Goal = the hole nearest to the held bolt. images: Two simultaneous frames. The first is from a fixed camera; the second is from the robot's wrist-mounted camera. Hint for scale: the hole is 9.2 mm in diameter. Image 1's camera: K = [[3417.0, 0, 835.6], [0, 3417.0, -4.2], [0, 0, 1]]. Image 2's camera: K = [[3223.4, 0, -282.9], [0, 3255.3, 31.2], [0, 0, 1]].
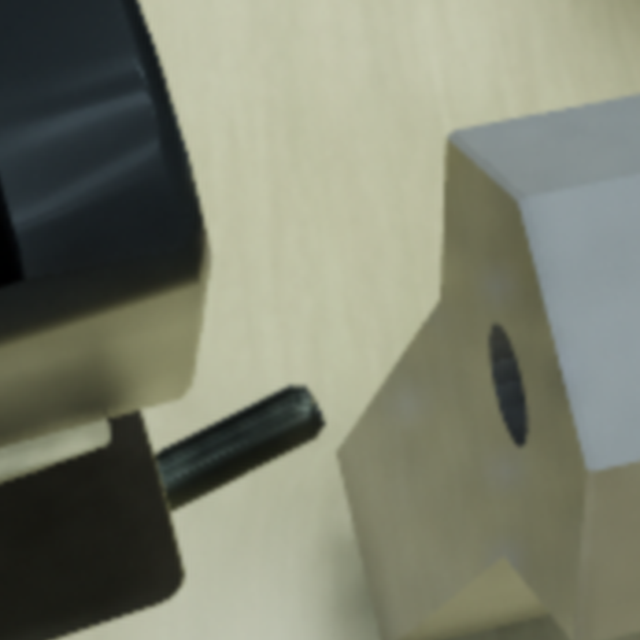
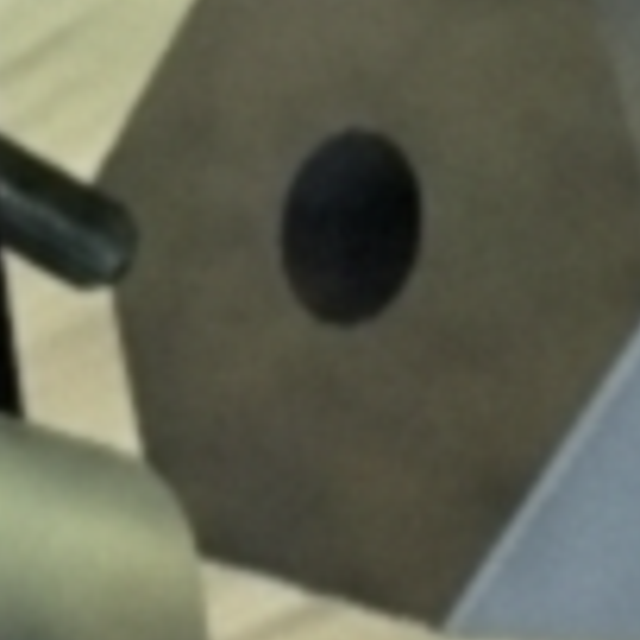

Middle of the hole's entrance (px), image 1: [508, 385]
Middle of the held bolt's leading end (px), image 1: [315, 405]
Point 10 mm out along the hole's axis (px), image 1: [375, 414]
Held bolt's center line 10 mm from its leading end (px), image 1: [188, 470]
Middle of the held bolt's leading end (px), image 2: [117, 256]
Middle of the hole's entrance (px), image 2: [349, 227]
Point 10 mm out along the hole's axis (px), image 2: [189, 199]
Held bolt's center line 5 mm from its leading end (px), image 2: [26, 205]
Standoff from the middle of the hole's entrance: 14.6 mm
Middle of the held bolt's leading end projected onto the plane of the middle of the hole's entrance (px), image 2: [356, 293]
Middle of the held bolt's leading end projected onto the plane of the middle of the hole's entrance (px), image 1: [512, 361]
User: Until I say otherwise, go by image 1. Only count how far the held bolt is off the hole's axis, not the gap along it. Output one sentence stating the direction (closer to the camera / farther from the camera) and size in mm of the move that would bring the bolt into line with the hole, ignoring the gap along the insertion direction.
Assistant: Move it 2.7 mm farther from the camera.
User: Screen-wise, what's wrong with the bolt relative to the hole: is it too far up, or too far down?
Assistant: It's too far up on the screen.
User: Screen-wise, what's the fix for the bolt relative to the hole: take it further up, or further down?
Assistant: Take it further down on the screen.
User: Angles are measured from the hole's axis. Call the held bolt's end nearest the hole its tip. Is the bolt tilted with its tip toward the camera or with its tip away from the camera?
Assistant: It's tilted 16.1° with its tip toward the camera.
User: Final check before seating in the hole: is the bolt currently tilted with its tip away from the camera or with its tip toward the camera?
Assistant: It is tilted with its tip 16.1° toward the camera.
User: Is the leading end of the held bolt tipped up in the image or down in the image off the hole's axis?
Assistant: Up
